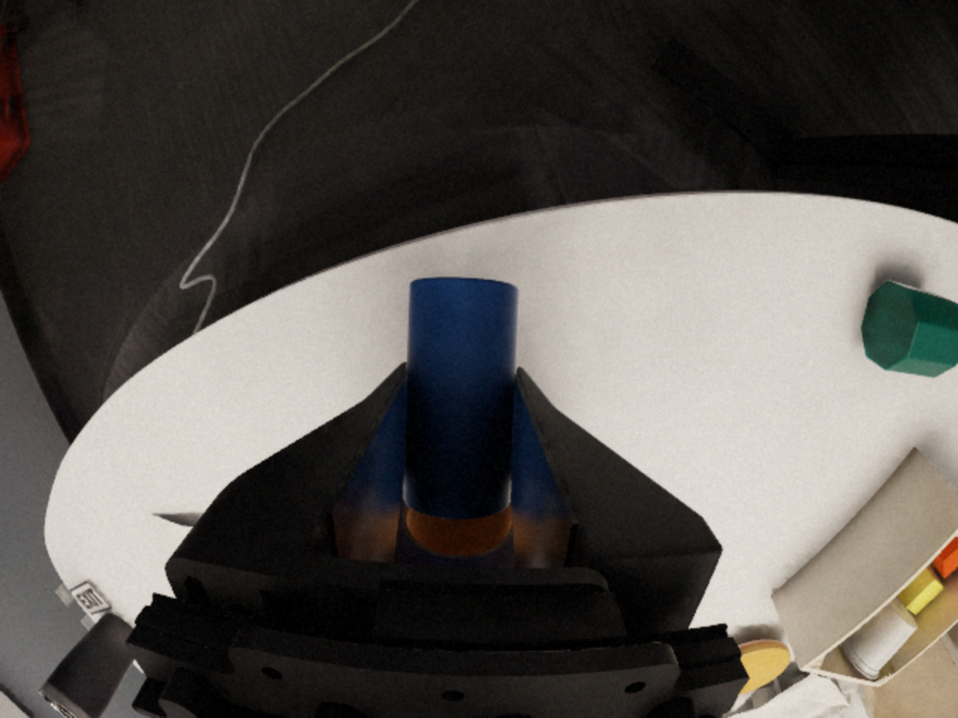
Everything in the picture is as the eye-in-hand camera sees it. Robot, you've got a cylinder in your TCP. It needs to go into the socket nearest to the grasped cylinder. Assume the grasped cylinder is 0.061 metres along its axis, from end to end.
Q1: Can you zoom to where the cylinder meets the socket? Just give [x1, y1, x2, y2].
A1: [240, 288, 670, 718]
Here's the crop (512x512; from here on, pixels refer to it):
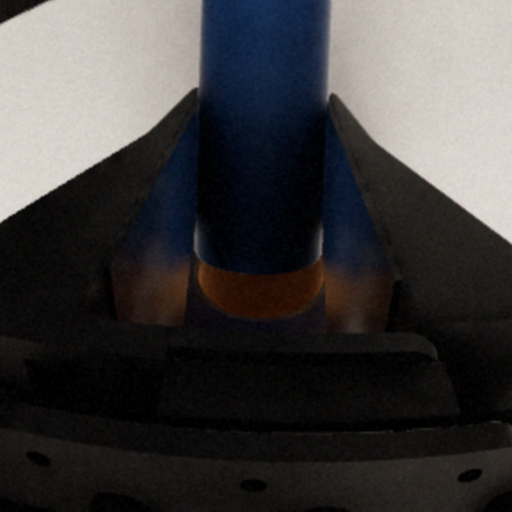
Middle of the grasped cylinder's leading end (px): (258,254)
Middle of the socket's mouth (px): (261,273)
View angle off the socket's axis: 48 degrees
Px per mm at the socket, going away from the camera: 2.6
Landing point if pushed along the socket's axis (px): (257,280)
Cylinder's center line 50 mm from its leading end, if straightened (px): (268,54)
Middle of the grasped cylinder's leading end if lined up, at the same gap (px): (262,248)
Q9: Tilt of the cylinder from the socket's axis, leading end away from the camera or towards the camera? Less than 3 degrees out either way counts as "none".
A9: Towards
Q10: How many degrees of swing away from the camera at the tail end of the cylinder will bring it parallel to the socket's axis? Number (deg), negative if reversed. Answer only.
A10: -21
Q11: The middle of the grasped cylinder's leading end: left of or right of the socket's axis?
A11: Left
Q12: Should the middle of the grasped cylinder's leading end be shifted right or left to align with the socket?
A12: Right
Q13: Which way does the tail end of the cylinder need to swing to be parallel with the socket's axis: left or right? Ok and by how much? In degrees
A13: Right, 1 degree
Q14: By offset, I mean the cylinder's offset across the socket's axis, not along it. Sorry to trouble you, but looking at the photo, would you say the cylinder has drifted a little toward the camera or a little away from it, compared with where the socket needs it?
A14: toward
